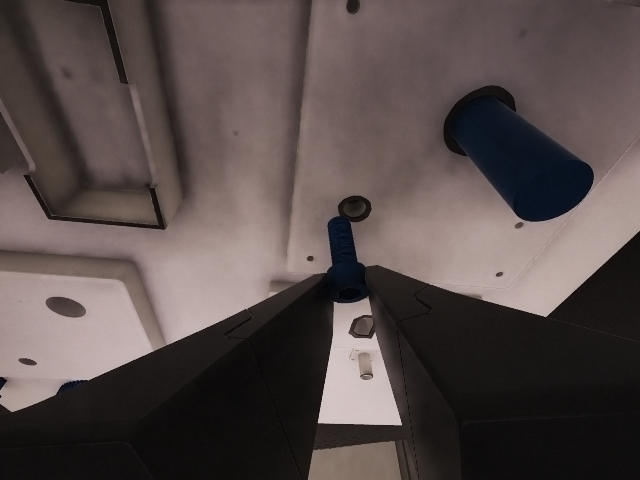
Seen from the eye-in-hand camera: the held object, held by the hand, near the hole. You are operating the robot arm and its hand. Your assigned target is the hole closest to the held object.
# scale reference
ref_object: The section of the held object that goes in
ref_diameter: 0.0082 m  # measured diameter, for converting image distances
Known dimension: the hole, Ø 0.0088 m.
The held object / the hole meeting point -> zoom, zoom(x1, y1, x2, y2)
zoom(280, 180, 420, 320)
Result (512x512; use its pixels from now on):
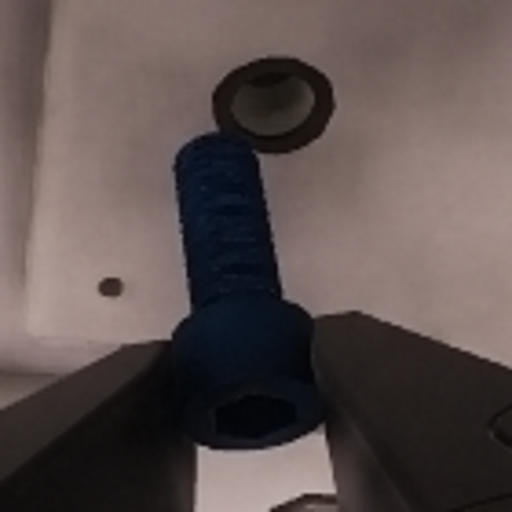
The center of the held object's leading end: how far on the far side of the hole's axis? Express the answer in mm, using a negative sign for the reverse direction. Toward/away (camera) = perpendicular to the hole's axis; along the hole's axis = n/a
-2.5
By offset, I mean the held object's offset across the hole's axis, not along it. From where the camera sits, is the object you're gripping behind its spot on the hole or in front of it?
In front
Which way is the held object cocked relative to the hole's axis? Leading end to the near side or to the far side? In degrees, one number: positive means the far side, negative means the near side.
-11
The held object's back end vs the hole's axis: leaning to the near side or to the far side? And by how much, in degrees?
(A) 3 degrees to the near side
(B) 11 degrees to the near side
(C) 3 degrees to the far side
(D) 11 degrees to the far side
D
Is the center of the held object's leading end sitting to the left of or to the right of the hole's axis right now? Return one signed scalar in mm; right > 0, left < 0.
-6.6
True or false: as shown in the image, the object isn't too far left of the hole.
False
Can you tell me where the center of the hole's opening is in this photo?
[273, 107]
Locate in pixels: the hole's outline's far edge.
[277, 140]
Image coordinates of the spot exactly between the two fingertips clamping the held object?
[263, 363]
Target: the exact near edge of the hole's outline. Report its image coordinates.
[269, 72]
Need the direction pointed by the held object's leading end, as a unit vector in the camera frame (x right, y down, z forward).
[-0.08, -0.79, 0.61]
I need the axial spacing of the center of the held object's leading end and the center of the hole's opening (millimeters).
10.6
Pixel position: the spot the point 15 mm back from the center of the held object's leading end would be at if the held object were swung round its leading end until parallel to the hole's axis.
[226, 268]
